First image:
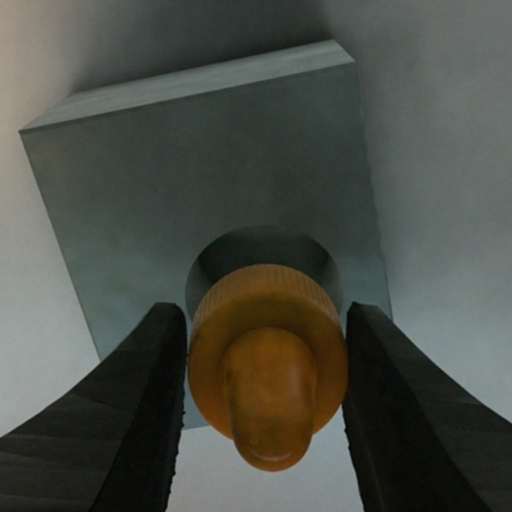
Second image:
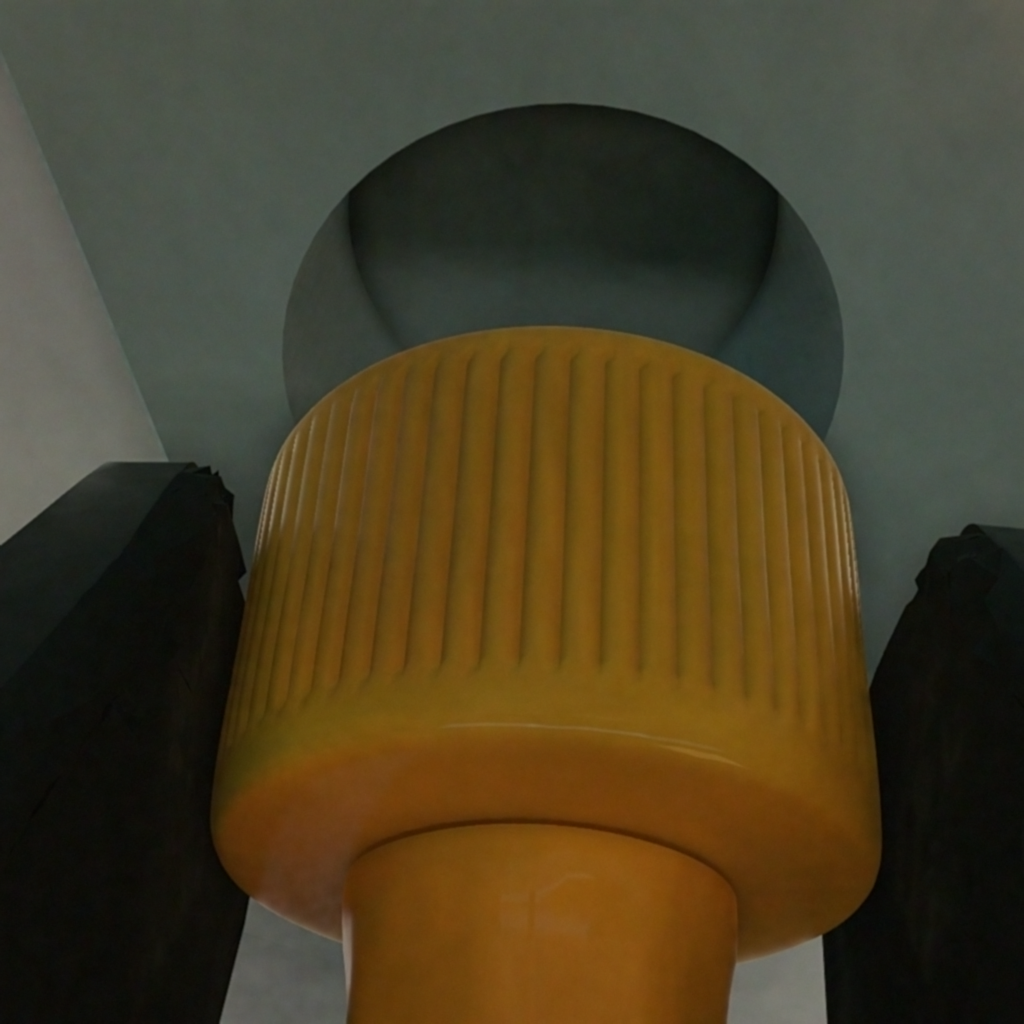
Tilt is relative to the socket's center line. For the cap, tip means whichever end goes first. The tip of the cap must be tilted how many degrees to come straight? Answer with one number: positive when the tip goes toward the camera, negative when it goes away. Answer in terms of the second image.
-15°
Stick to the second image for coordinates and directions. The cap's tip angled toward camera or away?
toward
